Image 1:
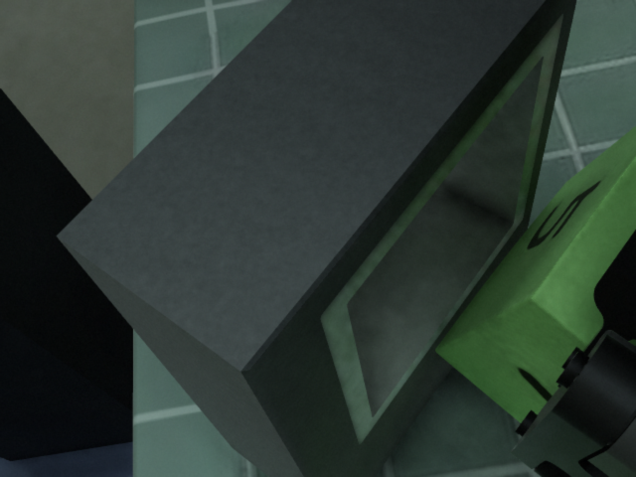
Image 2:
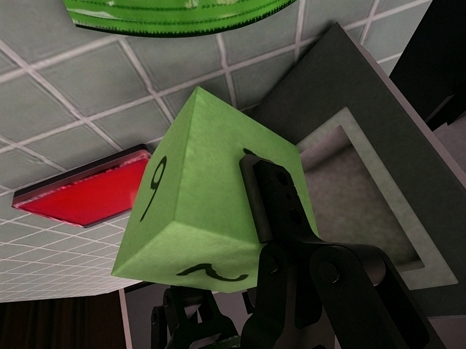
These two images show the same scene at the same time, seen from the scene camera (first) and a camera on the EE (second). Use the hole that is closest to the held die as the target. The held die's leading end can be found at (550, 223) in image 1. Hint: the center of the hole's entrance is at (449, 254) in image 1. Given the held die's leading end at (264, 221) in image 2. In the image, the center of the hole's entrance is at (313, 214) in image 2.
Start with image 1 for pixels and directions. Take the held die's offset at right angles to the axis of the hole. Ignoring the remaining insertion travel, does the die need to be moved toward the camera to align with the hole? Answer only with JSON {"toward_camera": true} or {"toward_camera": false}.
{"toward_camera": true}
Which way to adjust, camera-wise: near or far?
Near.
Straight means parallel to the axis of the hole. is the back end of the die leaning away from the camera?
yes
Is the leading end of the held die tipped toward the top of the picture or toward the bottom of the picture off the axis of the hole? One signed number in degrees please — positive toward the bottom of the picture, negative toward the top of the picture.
-11
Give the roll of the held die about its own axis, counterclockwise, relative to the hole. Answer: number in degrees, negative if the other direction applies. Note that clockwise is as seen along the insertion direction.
1
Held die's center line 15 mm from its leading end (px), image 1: (596, 261)
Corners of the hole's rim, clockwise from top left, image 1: (544, 53), (513, 225), (371, 419), (346, 303)
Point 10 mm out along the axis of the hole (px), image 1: (484, 274)
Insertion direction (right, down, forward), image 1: [-0.78, -0.48, 0.39]
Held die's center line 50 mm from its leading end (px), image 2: (193, 195)
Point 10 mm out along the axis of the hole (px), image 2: (303, 215)
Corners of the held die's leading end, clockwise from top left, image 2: (231, 197), (298, 147), (329, 268), (231, 294)
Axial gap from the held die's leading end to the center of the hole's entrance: 14.7 mm
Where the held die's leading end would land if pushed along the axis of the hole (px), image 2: (280, 219)
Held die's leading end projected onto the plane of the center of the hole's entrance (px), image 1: (499, 197)
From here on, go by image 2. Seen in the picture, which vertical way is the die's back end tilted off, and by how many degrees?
Up, 19°
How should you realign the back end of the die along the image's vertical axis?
Tilt it down
